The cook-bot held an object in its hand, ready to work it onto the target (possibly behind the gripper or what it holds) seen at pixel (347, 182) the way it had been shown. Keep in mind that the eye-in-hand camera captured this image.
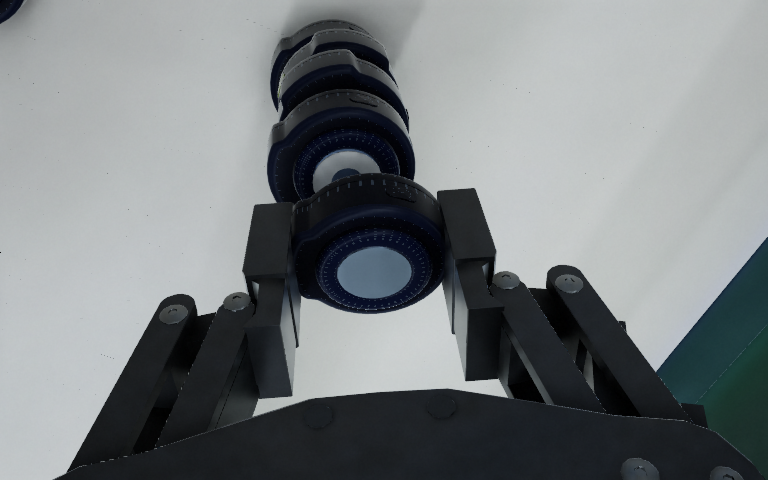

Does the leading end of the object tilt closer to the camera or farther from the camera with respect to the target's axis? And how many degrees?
closer, 9 degrees

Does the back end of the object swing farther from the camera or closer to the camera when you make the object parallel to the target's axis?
closer

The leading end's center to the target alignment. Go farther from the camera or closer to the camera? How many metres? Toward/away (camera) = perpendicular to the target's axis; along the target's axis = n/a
closer, 0.0052 m

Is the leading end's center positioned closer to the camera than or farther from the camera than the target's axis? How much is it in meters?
farther, 0.0052 m

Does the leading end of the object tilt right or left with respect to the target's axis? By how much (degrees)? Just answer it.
right, 4 degrees

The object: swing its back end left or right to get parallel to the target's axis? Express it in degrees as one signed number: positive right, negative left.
+4

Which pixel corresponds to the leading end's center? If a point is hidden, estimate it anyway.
[366, 229]

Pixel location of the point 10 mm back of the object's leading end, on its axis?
[369, 265]

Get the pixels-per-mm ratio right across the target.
4.9

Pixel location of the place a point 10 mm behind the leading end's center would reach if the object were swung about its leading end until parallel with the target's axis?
[371, 259]

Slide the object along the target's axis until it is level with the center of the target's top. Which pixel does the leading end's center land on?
[361, 202]
